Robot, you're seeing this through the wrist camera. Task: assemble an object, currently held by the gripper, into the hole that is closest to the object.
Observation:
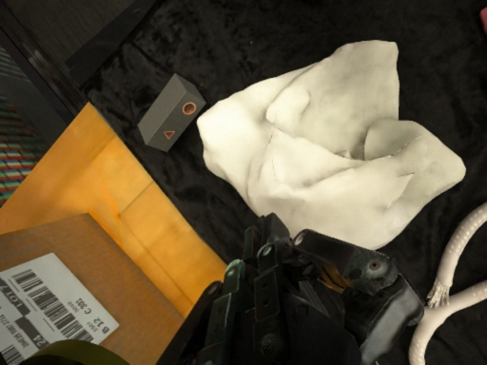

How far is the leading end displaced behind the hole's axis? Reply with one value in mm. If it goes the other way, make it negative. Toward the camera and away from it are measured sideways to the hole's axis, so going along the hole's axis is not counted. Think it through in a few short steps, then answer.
Leading end at (260, 216), hole at (189, 108)
Gap along the axis ≈ 140.0 mm
Pushed straight in, it lands at (192, 108)
Its miss has a component of 1.4 px away from the viewer
Scale that way ≈ 0.81 px/mm
Offset = 1.4 / 0.81 = 1.7 mm
=> 1.7
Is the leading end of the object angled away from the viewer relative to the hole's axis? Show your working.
If it were straight, the object would be seen about 66° from end-on
It's seen about 89° from end-on
Its rear end leans 89 - 66 = 23° away from the viewer, so its leading end points toward the viewer
=> no
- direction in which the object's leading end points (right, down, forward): [-0.52, -0.84, 0.16]
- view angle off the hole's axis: 39°
